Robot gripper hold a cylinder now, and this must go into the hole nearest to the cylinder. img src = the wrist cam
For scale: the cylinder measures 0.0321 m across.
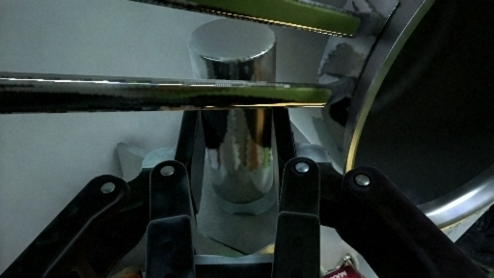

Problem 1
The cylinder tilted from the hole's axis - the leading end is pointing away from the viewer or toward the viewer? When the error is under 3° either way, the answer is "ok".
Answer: away
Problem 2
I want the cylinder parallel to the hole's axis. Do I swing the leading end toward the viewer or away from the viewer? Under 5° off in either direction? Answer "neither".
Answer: toward
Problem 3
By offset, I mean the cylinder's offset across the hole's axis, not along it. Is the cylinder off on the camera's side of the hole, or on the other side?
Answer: the other side
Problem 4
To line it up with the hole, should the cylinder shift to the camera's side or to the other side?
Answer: the camera's side
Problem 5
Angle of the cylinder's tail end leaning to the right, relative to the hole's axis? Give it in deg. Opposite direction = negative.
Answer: -4
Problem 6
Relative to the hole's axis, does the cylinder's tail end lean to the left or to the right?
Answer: left
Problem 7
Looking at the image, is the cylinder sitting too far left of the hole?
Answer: Yes
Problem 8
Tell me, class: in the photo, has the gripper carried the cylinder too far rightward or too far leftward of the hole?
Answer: It has carried it too far leftward.
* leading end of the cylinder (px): [242, 179]
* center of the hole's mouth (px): [245, 191]
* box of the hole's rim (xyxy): [213, 170, 276, 216]
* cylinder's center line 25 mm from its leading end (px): [239, 145]
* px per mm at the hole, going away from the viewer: 1.4
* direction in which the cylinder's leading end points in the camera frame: [0.03, 0.71, 0.70]
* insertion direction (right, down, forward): [-0.03, 0.79, 0.61]
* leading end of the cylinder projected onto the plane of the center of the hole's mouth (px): [241, 186]
